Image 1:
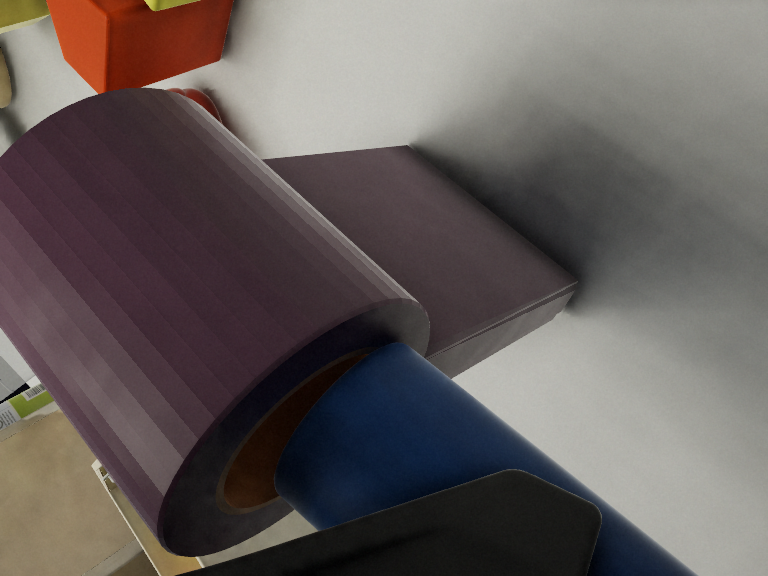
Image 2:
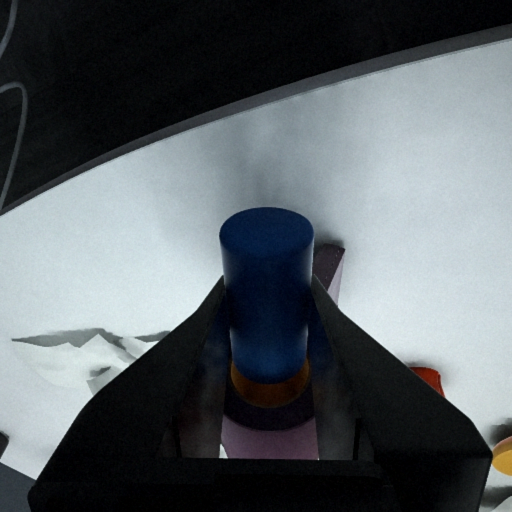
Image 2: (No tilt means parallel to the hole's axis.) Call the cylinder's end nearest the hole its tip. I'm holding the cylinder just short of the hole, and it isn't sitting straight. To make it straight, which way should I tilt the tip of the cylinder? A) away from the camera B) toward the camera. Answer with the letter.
A
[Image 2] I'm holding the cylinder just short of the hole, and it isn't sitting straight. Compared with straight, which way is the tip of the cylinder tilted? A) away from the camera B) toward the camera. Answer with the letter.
B
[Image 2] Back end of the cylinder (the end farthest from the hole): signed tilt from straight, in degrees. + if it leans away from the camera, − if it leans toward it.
5°
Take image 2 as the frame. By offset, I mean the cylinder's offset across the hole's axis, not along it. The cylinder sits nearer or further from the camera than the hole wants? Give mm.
Further, 5 mm.
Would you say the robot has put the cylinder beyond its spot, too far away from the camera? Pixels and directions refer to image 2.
Yes
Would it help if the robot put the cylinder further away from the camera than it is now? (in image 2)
No
